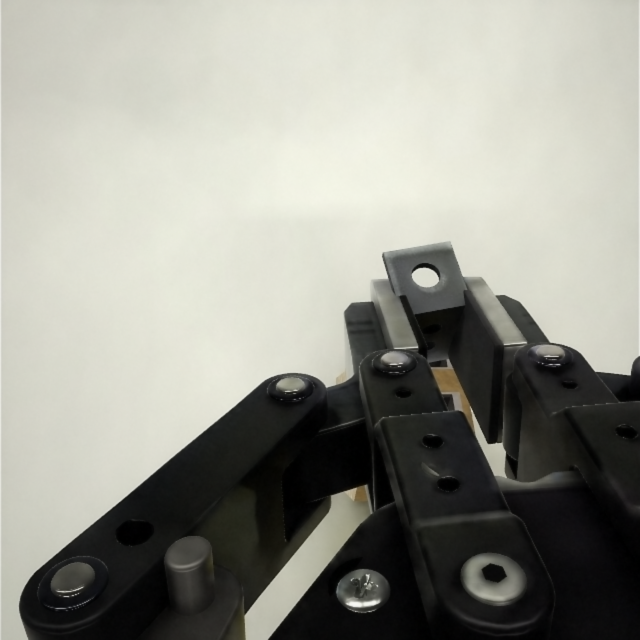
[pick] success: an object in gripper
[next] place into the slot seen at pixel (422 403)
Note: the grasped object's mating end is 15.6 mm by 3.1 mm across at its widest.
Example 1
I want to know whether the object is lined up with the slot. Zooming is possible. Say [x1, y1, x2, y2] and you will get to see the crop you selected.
[290, 240, 530, 480]
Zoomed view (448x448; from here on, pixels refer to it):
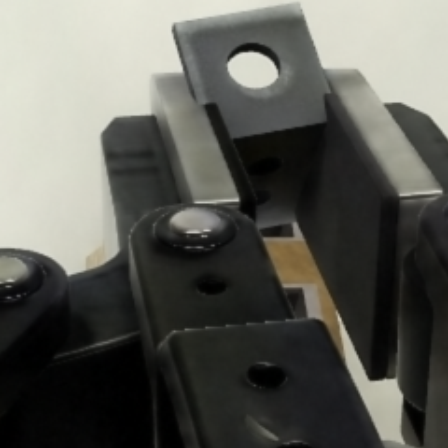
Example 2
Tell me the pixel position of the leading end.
(241, 221)
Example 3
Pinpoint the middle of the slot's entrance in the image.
(246, 304)
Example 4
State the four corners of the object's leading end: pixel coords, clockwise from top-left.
(181, 221), (295, 200), (302, 221), (187, 242)
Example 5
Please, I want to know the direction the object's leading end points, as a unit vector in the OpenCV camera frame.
[-0.01, 0.48, 0.88]
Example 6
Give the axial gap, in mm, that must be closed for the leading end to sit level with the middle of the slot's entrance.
29.7 mm
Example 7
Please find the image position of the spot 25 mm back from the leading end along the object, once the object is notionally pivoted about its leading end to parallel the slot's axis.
(275, 105)
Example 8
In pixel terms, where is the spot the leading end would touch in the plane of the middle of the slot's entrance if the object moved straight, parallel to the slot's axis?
(210, 328)
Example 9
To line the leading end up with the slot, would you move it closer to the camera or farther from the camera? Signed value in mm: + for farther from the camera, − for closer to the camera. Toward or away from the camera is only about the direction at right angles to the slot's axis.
6.0
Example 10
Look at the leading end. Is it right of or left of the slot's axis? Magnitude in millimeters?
left, 4.0 mm
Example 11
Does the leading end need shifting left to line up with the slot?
no
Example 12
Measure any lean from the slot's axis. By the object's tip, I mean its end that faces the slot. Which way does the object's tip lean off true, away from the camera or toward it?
Away
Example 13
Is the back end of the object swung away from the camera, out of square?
No
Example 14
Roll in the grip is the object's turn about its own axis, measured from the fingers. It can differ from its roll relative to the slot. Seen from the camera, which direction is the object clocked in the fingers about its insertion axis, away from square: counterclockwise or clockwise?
counterclockwise
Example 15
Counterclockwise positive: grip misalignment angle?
+8°
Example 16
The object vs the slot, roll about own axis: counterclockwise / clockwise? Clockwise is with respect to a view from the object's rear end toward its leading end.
counterclockwise
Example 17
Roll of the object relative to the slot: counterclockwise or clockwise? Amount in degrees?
counterclockwise, 9 degrees
